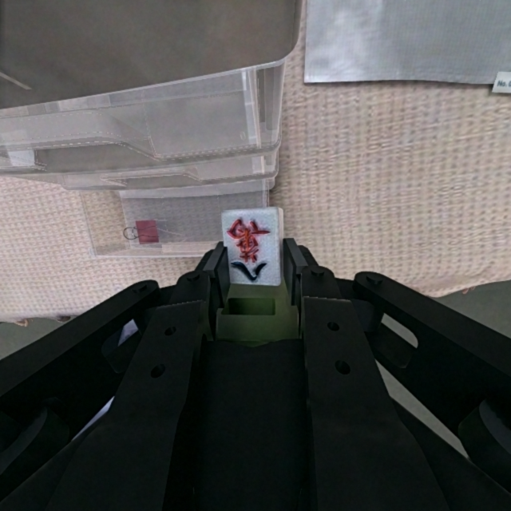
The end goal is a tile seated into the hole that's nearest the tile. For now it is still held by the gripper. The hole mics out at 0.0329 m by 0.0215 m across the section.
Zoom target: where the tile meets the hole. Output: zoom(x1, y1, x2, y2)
zoom(180, 160, 370, 350)
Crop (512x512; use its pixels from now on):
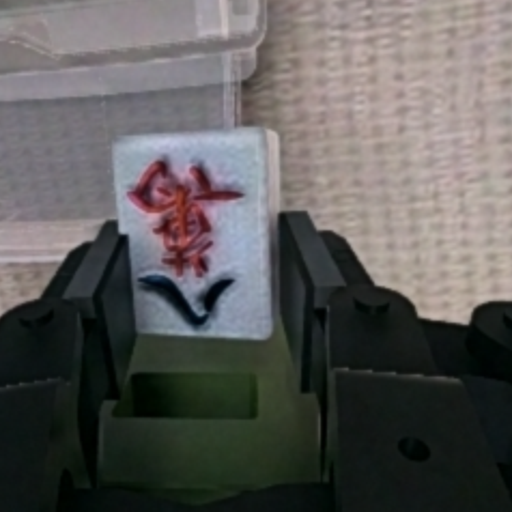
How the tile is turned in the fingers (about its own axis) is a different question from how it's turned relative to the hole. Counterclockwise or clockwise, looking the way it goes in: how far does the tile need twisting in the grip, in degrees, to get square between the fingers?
counterclockwise, 14 degrees
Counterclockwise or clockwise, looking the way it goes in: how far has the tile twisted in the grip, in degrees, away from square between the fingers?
clockwise, 14 degrees
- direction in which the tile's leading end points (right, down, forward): [0.05, 0.98, 0.20]
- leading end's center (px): [208, 322]
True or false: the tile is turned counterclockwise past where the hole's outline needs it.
False
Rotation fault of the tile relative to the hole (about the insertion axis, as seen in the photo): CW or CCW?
CW
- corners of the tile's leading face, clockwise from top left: [125, 334], [160, 306], [283, 310], [270, 343]
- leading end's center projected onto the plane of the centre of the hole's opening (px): [211, 392]
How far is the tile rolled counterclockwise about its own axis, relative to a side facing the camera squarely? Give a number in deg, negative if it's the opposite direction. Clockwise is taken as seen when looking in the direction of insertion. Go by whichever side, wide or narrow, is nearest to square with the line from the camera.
-17
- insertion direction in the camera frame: [0.04, 0.97, 0.22]
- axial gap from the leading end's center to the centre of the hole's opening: 18 mm
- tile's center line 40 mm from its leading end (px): [198, 144]
